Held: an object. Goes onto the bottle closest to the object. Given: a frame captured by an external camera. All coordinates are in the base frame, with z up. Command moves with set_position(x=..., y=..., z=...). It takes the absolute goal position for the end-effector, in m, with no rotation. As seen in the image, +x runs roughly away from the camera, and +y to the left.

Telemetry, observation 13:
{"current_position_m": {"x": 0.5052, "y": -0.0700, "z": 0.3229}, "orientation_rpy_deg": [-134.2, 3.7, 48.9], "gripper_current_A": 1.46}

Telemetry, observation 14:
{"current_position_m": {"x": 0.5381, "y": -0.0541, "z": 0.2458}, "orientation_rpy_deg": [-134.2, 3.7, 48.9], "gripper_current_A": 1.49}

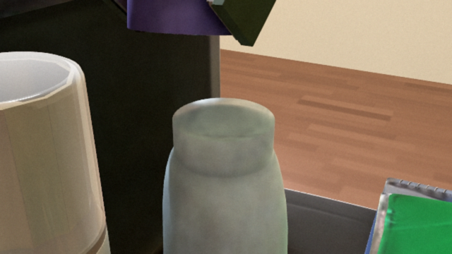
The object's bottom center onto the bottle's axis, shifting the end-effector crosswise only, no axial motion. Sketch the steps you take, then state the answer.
Now at {"x": 0.5381, "y": -0.0541, "z": 0.2458}
Move by {"x": -0.0148, "y": -0.0127, "z": 0.0000}
x: 0.5381 - 0.0148 = 0.5233
y: -0.0541 - 0.0127 = -0.0668
z: 0.2458 + 0.0000 = 0.2458
Answer: set_position(x=0.5233, y=-0.0668, z=0.2458)

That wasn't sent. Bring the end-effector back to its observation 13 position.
set_position(x=0.5052, y=-0.0700, z=0.3229)

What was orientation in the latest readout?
[-134.2, 3.7, 48.9]
